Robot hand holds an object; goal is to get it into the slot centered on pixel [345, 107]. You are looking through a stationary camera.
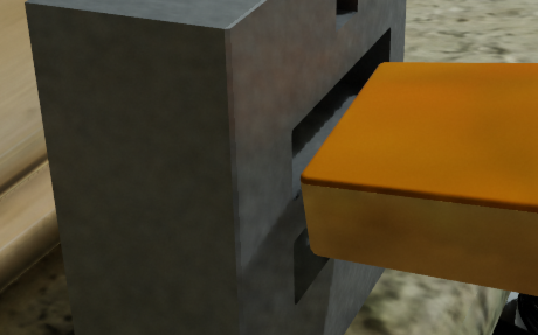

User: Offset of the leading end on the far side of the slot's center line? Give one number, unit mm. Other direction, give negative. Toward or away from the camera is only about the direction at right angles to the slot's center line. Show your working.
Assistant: Leading end at (346, 147), slot at (345, 107)
Gap along the axis ≈ 8.5 mm
Pushed straight in, it lands at (309, 139)
Its miss has a component of 28.8 px toward the camera
Scale that way ≈ 1.34 px/mm
Offset = 28.8 / 1.34 = 21.5 mm
Final answer: -21.5

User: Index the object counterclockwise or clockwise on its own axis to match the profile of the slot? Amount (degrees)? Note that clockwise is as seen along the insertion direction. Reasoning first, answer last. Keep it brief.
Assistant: Across its leading end, its midline runs from (341, 111) to (351, 183)
Matched to the slot, that would run from (341, 111) to (351, 182)
So it's rolled about 2° clockwise
Final answer: 2° counterclockwise

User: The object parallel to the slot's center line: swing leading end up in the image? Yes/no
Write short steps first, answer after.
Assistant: Leading end at (346, 147)
30 mm back along its center line: (501, 160)
If it were straight, that would be at (499, 181)
The difference has a component of 21.4 px up in the image
At about 4.74 px/mm, that's 21.4 / 4.74 = 4.5 mm
Its rear end leans asin(4.5 / 30) = 9° that way, so its leading end points down in the image
Final answer: Yes

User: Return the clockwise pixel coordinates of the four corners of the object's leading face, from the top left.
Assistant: (379, 60), (387, 126), (305, 255), (293, 175)

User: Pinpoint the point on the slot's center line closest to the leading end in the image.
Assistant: (381, 114)

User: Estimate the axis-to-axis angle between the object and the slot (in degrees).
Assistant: 9
